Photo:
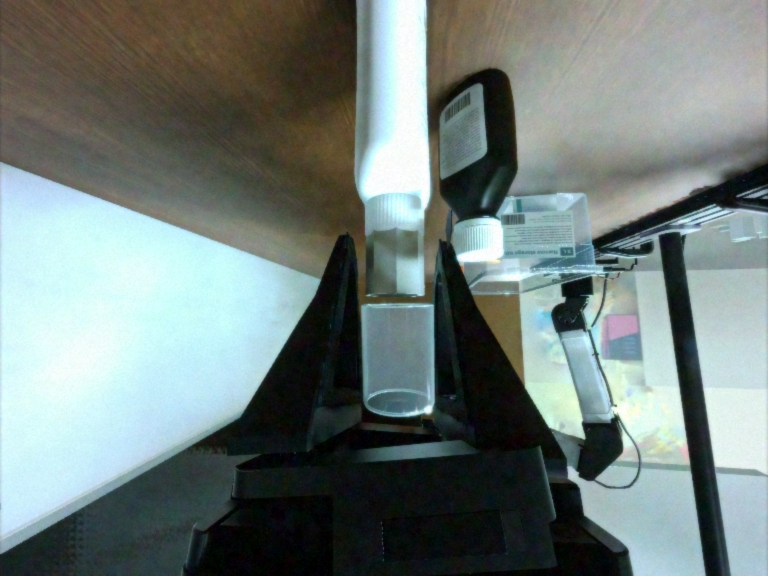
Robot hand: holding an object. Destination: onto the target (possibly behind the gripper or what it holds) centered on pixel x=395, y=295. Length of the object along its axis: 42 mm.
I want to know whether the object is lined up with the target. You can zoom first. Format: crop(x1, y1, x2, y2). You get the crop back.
crop(310, 260, 480, 430)
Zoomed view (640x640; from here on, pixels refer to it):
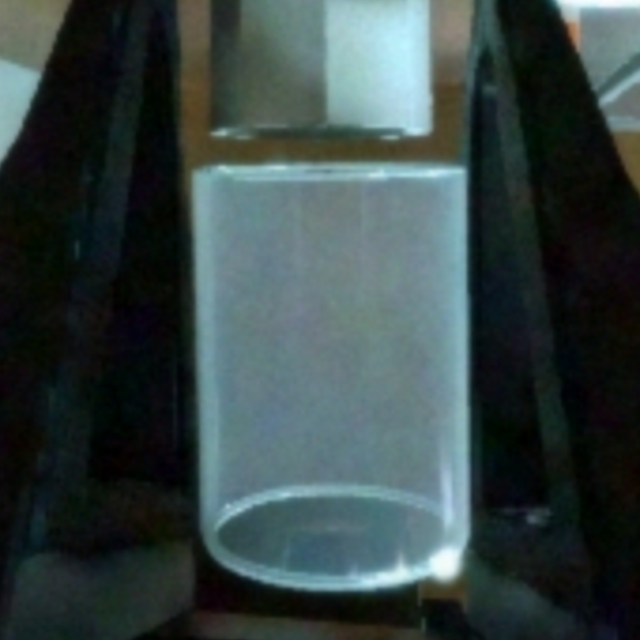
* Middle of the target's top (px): (320, 132)
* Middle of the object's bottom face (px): (328, 166)
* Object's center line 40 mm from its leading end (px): (334, 521)
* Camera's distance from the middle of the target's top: 12.4 cm
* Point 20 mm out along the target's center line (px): (321, 307)
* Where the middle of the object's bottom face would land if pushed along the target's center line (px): (328, 131)
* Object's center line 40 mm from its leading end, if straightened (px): (330, 529)

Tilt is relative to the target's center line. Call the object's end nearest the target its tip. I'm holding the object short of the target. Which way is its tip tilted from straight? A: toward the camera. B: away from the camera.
A

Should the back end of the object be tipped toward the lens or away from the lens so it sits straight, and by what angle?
Toward the lens, 4.0°

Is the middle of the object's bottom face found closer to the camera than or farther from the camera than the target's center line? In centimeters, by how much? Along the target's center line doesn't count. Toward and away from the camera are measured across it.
Can't tell exactly from this view: probably between 0.90 cm closer and 1.50 cm farther. I'd look again from closer, or from another side.

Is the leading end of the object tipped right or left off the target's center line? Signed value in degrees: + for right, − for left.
-0.6

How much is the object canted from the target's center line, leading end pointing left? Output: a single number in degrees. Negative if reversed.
+0.6
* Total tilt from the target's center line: 4.0°
